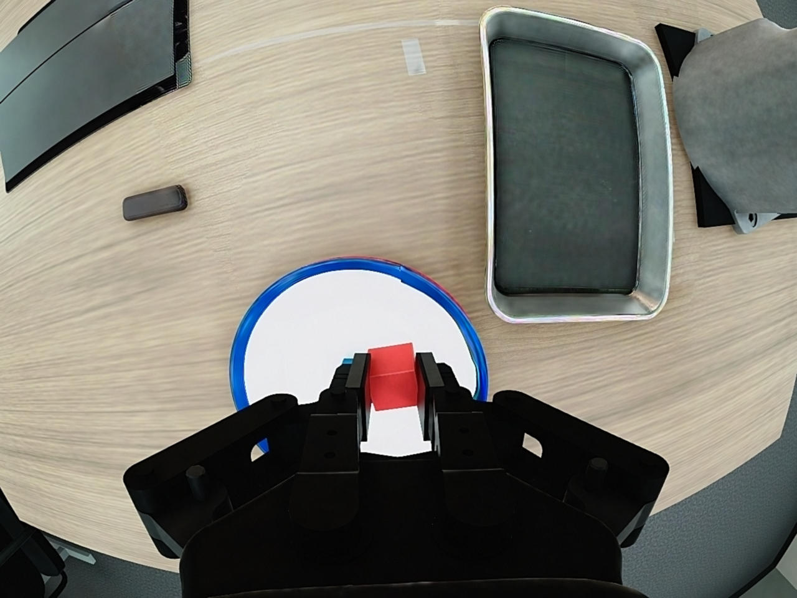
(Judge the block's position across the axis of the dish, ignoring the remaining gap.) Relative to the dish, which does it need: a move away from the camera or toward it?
away

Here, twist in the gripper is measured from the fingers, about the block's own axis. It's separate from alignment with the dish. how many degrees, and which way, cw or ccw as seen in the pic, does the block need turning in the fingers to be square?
10° cw

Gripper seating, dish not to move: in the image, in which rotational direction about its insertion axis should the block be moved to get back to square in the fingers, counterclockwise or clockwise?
Clockwise

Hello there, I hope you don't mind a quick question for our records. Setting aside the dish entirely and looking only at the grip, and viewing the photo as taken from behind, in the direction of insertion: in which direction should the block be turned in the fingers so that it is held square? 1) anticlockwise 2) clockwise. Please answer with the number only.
2

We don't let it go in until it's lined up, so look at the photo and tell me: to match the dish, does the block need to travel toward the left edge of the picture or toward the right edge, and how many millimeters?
Toward the left edge, 16.9 mm

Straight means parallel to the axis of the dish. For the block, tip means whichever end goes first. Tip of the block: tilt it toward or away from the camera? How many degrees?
Away, 16°

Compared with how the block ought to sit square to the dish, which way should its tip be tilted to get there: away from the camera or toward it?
Away from the camera

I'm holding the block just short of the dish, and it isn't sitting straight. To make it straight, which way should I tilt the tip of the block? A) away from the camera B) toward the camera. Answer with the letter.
A

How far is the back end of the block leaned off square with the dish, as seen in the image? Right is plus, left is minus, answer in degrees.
2°
